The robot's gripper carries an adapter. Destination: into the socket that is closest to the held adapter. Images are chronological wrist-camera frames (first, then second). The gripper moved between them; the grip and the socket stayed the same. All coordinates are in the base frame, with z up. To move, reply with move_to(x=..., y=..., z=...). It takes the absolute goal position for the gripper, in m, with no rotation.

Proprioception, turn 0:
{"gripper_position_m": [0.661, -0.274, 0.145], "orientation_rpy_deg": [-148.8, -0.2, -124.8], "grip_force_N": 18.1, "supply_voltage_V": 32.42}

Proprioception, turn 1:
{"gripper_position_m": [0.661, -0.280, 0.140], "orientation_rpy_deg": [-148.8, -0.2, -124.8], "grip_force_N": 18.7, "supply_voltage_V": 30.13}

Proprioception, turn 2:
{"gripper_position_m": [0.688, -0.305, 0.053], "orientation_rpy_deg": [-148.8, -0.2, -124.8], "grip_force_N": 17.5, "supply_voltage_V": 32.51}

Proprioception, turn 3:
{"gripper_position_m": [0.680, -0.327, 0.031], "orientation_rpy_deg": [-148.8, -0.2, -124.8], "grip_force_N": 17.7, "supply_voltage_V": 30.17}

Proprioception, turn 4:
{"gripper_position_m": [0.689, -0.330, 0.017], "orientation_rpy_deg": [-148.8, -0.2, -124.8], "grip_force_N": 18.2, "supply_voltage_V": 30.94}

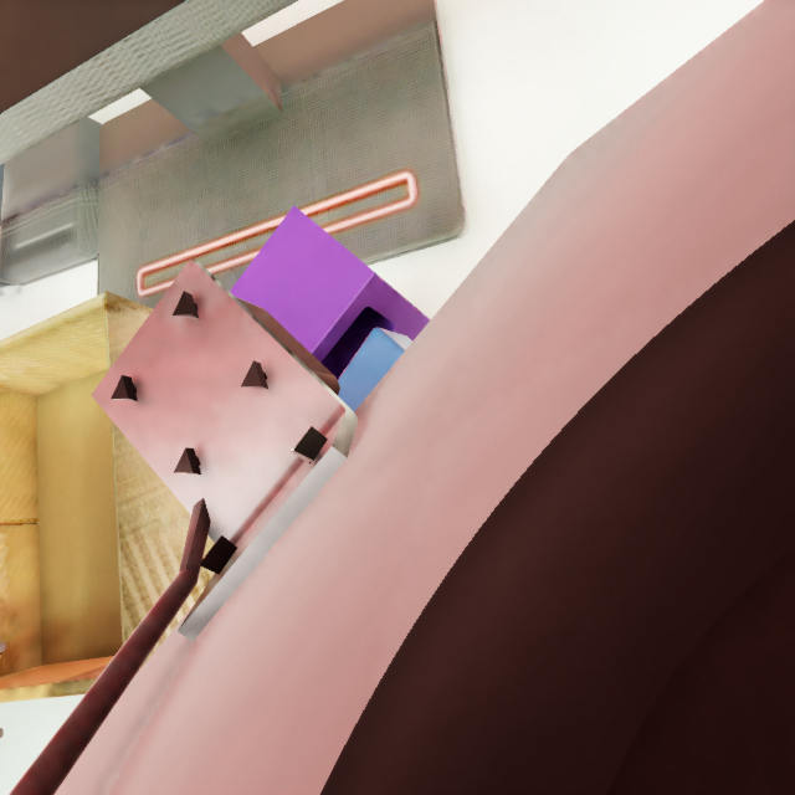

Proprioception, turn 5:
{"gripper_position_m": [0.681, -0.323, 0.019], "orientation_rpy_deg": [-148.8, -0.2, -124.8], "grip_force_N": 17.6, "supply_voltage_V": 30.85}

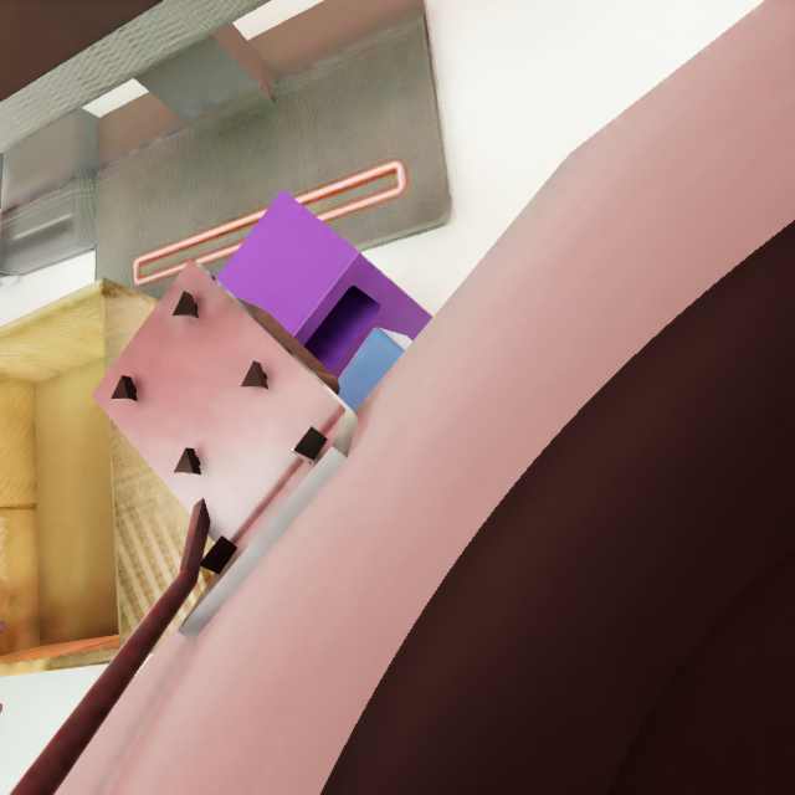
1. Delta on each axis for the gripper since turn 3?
[0.001, 0.004, -0.012]
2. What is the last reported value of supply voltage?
30.85 V
